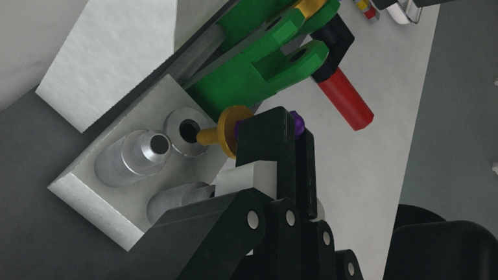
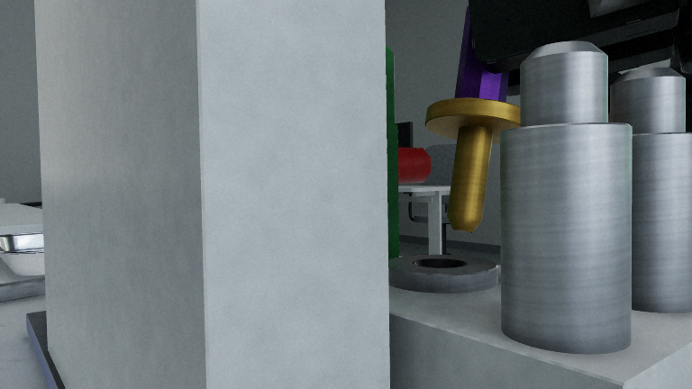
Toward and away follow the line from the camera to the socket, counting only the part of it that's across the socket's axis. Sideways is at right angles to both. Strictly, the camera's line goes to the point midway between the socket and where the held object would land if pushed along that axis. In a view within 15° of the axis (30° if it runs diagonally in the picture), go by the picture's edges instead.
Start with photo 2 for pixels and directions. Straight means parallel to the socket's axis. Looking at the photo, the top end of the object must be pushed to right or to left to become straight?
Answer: left

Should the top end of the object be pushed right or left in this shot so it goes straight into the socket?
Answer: Left.

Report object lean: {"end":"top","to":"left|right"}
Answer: {"end":"top","to":"right"}

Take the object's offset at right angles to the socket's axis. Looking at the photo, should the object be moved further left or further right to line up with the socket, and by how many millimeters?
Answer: Further left, 5 mm

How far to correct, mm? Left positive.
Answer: 5 mm

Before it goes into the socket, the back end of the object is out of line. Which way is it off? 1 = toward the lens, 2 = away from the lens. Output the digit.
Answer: 2

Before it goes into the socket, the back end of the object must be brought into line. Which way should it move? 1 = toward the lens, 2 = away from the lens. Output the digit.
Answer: 1

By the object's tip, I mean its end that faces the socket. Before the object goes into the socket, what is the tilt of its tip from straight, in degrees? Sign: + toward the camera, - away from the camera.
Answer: +9.8°
